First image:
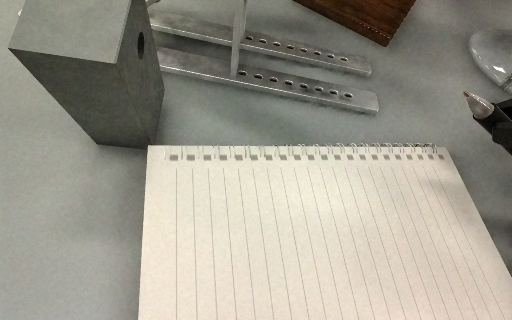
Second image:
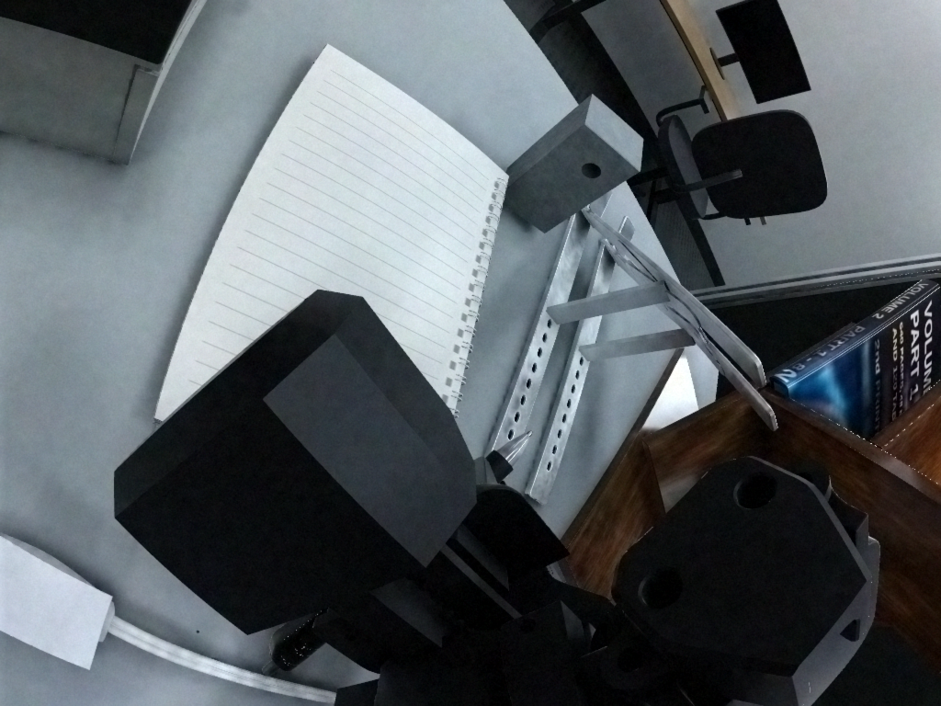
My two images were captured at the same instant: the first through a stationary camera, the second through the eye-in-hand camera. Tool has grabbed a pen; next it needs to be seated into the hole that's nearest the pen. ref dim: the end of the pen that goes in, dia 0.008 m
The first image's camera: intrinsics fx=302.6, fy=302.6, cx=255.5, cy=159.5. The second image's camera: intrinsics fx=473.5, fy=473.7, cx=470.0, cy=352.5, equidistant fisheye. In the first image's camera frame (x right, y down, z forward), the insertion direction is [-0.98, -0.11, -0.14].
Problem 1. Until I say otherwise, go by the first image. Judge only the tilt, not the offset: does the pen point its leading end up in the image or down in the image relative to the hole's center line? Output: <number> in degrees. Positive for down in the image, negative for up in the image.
-28
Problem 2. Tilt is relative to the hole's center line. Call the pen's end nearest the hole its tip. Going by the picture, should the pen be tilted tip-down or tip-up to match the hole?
tip-down
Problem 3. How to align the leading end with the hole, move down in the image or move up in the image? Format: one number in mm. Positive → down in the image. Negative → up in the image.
+2.3
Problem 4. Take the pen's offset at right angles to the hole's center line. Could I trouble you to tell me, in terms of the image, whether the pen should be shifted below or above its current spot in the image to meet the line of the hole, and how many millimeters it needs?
Below, 2.3 mm
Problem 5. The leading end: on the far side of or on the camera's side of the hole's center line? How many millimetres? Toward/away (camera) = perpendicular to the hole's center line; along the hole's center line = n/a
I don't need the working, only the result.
1.0 mm to the far side
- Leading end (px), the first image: (463, 91)
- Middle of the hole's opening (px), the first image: (141, 45)
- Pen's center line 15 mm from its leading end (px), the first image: (482, 109)
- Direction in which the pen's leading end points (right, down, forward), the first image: [-0.80, -0.55, -0.26]
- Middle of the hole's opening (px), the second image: (591, 170)
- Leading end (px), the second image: (532, 430)
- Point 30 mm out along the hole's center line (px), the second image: (583, 206)
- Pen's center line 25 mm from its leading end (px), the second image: (488, 474)
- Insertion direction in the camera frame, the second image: [0.30, -0.86, 0.41]
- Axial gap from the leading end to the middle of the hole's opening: 154.0 mm
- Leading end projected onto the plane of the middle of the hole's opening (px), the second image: (594, 172)
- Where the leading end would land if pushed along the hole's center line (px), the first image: (141, 40)
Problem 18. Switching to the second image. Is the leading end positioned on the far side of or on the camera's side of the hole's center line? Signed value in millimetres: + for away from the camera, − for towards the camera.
+0.8
